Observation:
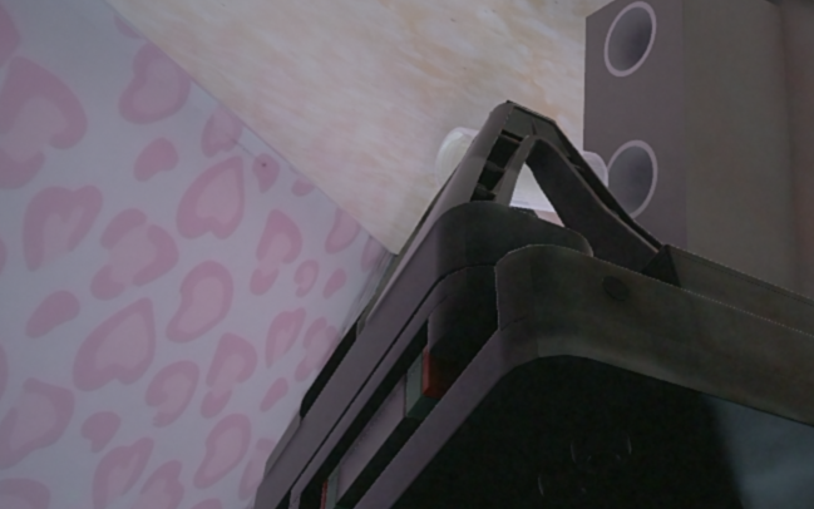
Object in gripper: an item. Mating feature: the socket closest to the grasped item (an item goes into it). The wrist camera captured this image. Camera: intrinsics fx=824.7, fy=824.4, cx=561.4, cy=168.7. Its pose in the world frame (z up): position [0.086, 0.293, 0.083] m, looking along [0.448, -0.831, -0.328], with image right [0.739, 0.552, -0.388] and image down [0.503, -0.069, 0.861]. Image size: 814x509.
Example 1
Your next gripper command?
Swing the item's back end 4° up in the image and 4° away from the camera, pivoting on its leading end. Shift the item 3.6 mm up in the image and 2.4 mm away from the camera. Then slide it straight in.
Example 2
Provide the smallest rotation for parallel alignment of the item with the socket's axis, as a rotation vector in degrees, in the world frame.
[1, -5, 3]
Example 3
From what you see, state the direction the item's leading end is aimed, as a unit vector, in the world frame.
[0.92, -0.09, -0.39]
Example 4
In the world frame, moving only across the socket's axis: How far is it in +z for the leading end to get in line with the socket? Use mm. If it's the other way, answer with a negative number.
-3.8
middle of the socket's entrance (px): [628, 180]
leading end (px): [586, 184]
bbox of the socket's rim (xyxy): [606, 145, 653, 214]
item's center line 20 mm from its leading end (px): [517, 173]
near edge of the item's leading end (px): [607, 190]
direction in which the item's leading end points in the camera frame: [0.78, 0.13, 0.62]
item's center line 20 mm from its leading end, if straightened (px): [515, 165]
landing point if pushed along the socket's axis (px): [630, 196]
